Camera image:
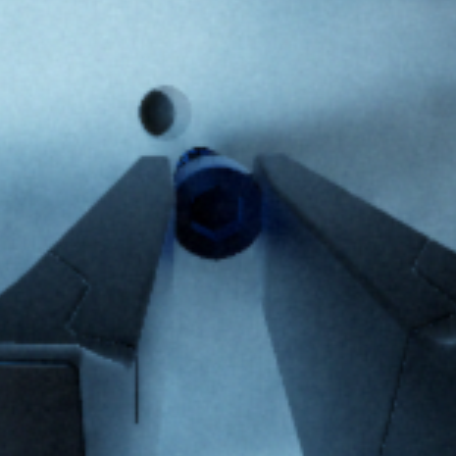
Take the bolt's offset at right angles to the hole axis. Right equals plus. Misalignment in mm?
3.7 mm
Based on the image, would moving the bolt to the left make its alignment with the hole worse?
No
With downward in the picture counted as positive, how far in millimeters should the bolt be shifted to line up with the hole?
-9.4 mm
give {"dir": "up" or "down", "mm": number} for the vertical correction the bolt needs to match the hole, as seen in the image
{"dir": "up", "mm": 9.4}
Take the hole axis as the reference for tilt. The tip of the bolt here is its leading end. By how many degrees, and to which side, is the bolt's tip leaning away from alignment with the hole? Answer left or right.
9 degrees, right
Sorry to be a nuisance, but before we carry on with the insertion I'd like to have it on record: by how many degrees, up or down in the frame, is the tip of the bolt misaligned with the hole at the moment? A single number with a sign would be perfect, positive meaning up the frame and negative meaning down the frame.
+8°
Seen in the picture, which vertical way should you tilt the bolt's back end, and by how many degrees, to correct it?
Up, 8°
